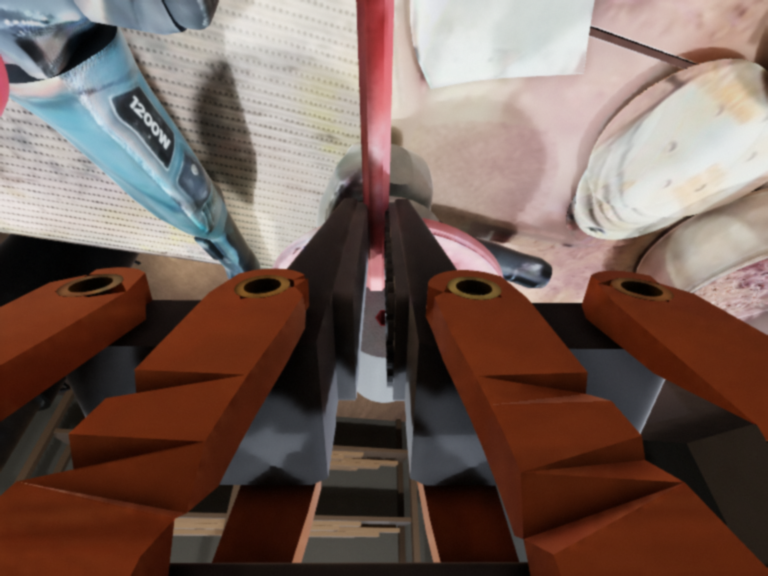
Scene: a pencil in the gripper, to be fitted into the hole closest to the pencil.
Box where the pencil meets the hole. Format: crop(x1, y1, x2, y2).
crop(250, 190, 450, 390)
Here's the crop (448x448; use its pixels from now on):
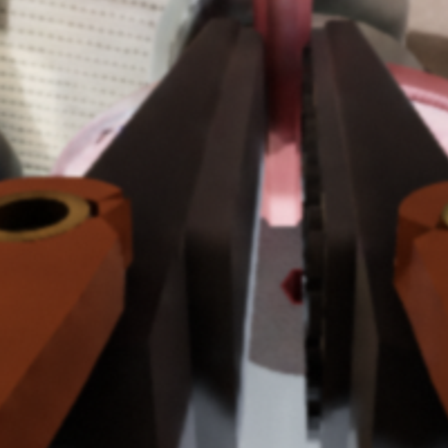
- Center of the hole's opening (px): x=304, y=286
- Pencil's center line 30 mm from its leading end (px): x=282, y=56
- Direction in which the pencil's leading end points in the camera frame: [-0.01, 0.69, 0.72]
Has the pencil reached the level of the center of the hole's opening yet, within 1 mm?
No
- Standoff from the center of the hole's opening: 33.4 mm
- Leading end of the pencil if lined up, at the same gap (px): x=309, y=177
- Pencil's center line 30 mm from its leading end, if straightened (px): x=283, y=70
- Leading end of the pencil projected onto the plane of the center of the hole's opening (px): x=283, y=317
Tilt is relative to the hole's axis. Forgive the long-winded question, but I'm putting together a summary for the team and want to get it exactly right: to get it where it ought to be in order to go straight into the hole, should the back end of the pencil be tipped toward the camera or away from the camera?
Toward
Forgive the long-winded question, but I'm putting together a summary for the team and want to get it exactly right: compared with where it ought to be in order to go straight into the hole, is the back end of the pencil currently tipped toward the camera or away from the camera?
Away
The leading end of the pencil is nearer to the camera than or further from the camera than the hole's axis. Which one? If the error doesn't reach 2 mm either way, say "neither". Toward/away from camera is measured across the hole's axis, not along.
Nearer
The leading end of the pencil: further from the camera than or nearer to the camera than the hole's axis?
Nearer
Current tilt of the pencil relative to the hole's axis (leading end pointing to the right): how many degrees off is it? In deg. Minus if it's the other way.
0
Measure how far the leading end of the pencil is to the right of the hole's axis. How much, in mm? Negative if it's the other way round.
-4.2
